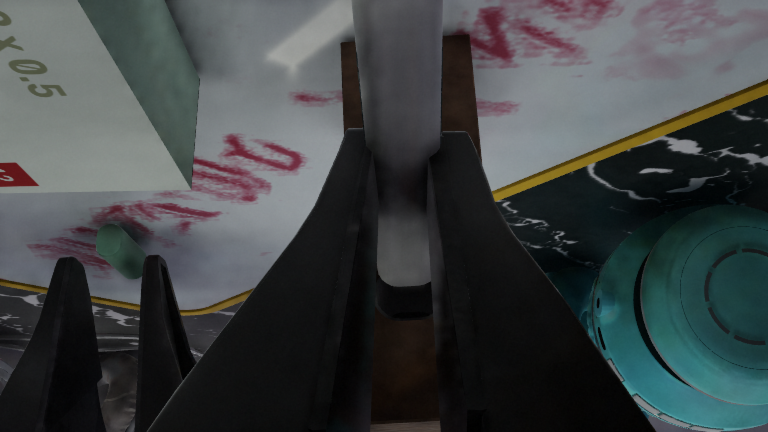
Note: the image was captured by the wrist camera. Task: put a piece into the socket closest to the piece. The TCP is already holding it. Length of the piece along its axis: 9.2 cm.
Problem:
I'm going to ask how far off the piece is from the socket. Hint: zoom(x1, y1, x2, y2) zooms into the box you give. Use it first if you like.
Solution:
zoom(260, 100, 520, 360)
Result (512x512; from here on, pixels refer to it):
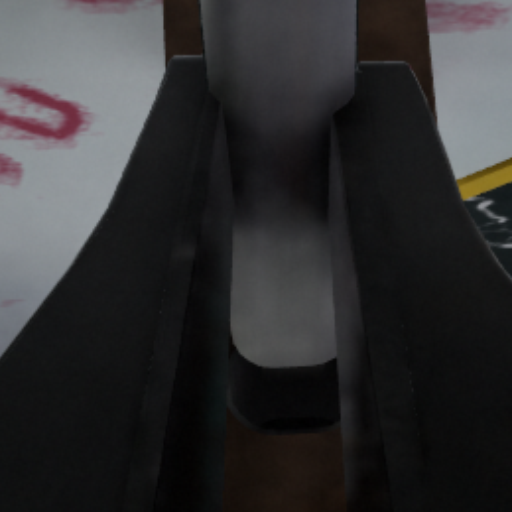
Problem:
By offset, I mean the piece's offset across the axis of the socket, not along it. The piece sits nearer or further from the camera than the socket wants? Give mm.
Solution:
Further, 5 mm.
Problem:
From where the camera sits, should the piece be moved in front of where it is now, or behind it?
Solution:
in front
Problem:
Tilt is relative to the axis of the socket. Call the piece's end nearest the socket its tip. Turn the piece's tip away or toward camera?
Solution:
away
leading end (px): x=291, y=332
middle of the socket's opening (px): x=295, y=381
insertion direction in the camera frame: [0.04, 0.36, 0.93]
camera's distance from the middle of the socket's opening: 19.8 cm
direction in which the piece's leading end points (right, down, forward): [0.04, 0.54, 0.84]
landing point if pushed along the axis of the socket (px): x=291, y=335
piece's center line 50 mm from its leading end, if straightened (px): x=283, y=152
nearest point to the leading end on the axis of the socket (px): x=294, y=378
